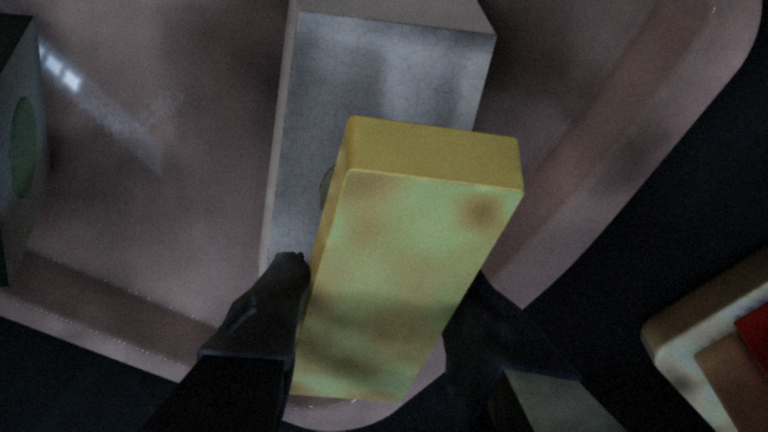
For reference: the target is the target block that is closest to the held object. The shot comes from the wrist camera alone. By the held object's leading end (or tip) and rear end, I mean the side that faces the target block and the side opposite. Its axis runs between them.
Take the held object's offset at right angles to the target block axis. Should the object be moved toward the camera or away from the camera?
toward the camera
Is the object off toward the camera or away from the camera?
away from the camera
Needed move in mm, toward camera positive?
2.0 mm
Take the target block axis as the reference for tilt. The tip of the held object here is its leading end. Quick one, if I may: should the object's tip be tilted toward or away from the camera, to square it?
Away
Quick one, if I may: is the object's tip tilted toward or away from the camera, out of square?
Toward
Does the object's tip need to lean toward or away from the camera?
It needs to lean away from the camera.
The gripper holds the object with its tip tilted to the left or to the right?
The tip is tilted to the right.
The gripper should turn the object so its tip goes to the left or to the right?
So the tip goes to the left.
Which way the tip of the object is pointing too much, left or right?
It points too much to the right.
